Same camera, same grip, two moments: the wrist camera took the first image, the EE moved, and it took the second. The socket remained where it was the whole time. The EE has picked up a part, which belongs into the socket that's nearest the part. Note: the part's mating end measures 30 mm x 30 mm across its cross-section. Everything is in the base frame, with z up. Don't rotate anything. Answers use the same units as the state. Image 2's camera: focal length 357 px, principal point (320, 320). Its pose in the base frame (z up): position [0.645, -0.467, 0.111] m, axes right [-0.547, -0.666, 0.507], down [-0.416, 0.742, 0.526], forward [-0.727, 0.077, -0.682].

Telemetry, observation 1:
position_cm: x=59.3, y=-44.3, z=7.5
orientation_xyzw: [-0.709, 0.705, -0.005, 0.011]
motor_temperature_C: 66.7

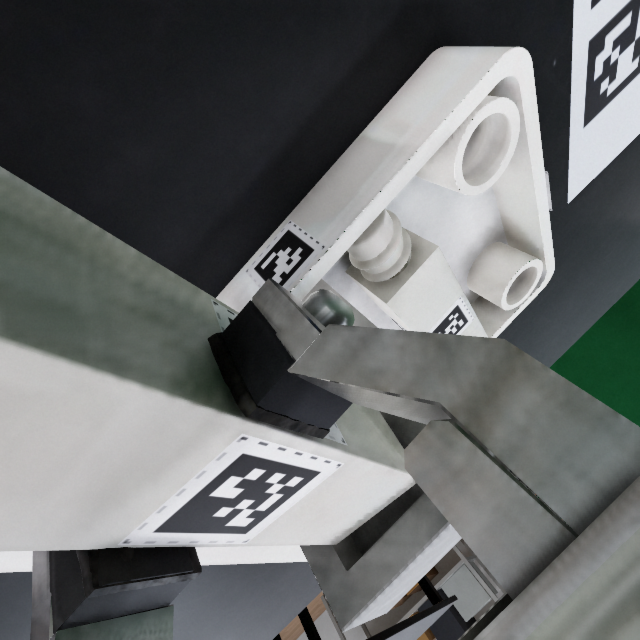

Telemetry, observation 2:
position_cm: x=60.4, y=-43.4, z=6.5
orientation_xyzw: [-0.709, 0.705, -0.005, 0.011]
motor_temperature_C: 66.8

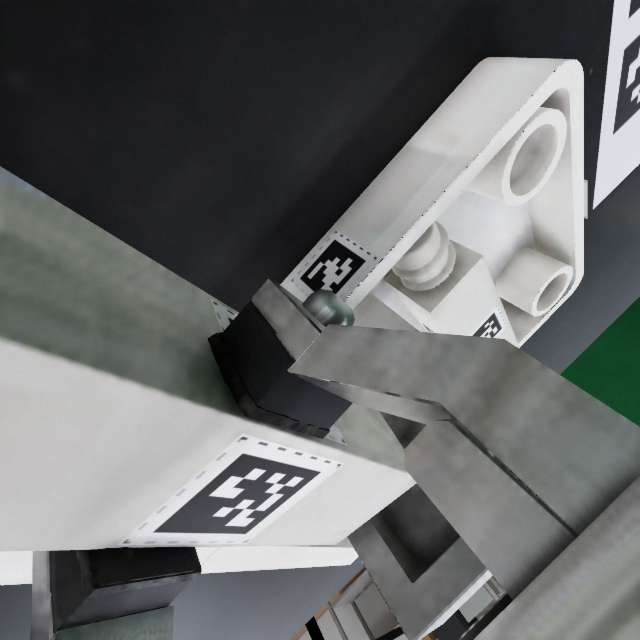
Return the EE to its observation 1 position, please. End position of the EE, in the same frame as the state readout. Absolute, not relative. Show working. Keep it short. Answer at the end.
Now at x=60.4, y=-43.4, z=6.5
Move by x=-1.1, y=-0.9, z=1.0
x: 60.4 - 1.1 = 59.3
y: -43.4 - 0.9 = -44.3
z: 6.5 + 1.0 = 7.5
Answer: x=59.3, y=-44.3, z=7.5

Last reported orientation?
[-0.709, 0.705, -0.005, 0.011]
